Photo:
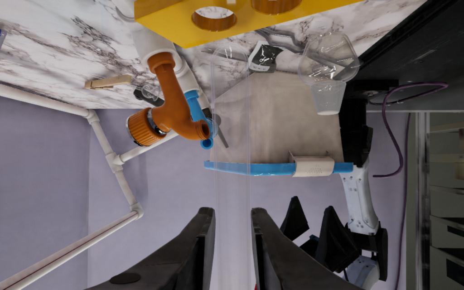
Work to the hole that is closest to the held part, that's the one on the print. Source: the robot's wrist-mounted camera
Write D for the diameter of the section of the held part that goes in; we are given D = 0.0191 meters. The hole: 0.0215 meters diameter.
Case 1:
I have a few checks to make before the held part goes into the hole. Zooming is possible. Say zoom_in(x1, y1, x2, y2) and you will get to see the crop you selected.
zoom_in(110, 0, 350, 240)
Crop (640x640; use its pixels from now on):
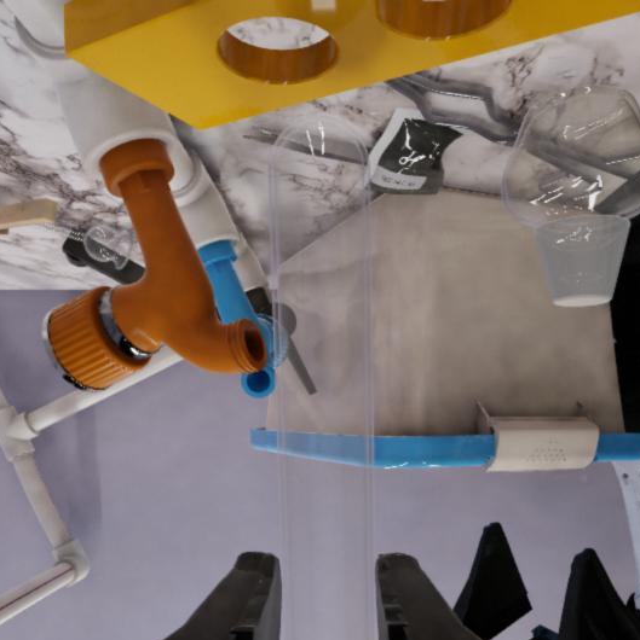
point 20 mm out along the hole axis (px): (277, 160)
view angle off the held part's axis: 76.2°
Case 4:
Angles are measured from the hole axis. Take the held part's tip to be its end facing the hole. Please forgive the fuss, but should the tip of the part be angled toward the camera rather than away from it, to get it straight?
No
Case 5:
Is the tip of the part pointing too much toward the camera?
Yes
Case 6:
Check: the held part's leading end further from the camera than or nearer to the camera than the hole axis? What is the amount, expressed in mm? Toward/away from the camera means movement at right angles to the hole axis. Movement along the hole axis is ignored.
further, 5 mm
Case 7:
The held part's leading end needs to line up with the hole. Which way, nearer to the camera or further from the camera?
nearer
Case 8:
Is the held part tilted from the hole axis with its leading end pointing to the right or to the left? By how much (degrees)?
left, 1.8°
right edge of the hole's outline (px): (338, 55)
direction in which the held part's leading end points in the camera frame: [-0.02, -0.99, -0.14]
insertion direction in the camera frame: [0.00, -1.00, 0.05]
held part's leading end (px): (318, 116)
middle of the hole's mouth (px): (278, 53)
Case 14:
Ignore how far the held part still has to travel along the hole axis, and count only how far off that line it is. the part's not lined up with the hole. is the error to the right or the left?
to the right
